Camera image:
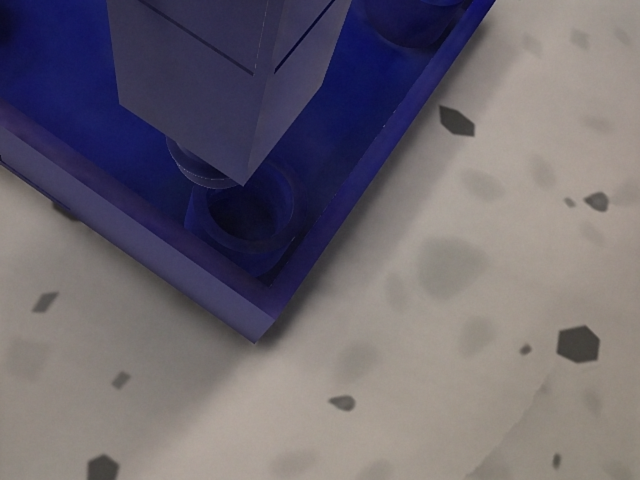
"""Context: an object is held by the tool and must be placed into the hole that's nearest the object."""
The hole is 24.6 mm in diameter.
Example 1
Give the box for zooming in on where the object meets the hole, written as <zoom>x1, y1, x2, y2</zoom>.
<zoom>40, 0, 360, 320</zoom>
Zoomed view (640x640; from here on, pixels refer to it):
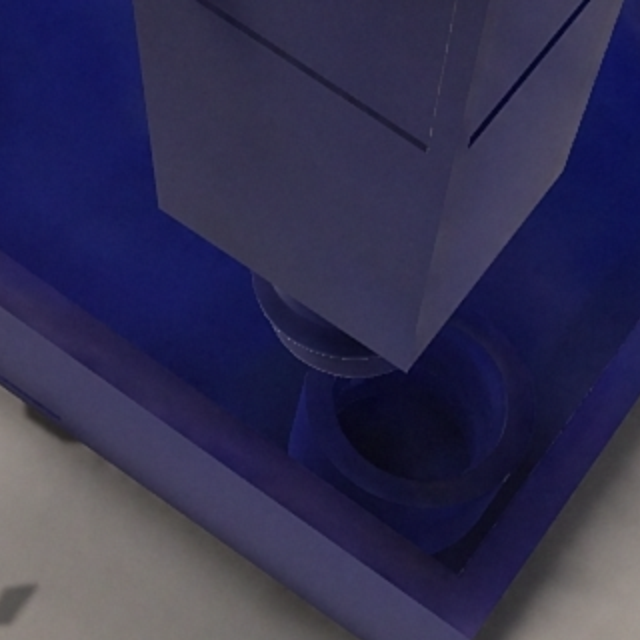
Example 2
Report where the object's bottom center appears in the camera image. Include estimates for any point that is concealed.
(354, 302)
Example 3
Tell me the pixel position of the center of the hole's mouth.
(421, 397)
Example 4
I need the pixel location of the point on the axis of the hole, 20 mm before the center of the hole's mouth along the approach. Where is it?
(449, 337)
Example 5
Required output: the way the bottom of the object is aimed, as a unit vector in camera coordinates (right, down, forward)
[-0.19, 0.35, 0.92]
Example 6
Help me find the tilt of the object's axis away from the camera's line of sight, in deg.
27.5°
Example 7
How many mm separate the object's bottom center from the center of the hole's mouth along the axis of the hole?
29 mm
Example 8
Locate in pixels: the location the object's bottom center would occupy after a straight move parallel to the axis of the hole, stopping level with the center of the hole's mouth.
(325, 397)
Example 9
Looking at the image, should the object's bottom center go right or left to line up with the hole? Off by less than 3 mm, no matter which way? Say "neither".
right
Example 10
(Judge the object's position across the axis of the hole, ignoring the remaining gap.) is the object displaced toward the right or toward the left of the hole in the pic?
toward the left
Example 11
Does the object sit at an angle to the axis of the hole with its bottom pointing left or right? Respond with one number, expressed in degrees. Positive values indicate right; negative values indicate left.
4.3
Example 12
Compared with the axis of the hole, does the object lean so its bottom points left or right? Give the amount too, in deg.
right, 4.3°
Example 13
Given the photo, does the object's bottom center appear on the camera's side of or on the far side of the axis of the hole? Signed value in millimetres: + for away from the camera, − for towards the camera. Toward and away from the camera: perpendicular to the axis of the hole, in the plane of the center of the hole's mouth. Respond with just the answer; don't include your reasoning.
-5
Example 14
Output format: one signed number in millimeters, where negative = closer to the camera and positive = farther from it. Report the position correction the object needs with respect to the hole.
5
